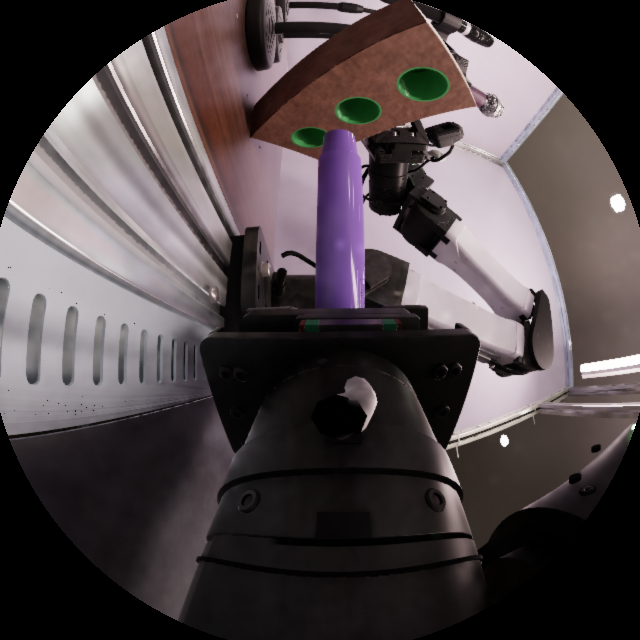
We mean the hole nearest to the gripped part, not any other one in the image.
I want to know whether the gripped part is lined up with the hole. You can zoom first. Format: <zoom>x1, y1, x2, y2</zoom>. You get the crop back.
<zoom>250, 50, 500, 300</zoom>
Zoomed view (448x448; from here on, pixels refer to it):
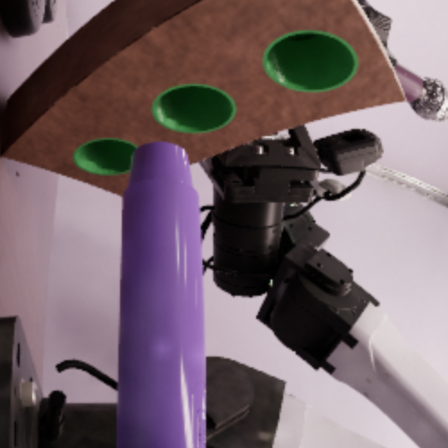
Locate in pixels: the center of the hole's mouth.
(194, 110)
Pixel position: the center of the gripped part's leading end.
(159, 156)
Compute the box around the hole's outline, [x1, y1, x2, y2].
[155, 86, 232, 131]
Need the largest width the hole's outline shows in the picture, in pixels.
78 px
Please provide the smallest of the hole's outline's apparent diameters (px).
45 px
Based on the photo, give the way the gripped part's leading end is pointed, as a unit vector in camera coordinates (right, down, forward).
[0.01, -0.99, -0.16]
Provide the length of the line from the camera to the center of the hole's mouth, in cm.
22.7 cm
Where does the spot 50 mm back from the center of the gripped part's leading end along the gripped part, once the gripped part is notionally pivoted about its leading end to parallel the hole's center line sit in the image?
(163, 254)
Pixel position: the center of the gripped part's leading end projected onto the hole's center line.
(199, 167)
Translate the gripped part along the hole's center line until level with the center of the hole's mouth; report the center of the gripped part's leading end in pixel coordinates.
(156, 98)
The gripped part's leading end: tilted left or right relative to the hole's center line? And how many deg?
Right, 1 degree
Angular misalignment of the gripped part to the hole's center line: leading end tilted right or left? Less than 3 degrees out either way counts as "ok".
ok
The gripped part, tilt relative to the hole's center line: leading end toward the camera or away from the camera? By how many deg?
Away, 1 degree
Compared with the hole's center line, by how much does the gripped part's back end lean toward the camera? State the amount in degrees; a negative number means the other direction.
1
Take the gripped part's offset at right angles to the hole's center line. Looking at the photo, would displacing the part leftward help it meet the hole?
No
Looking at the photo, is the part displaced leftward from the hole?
Yes
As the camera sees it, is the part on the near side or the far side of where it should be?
the near side
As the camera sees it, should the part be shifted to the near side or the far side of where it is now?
the far side
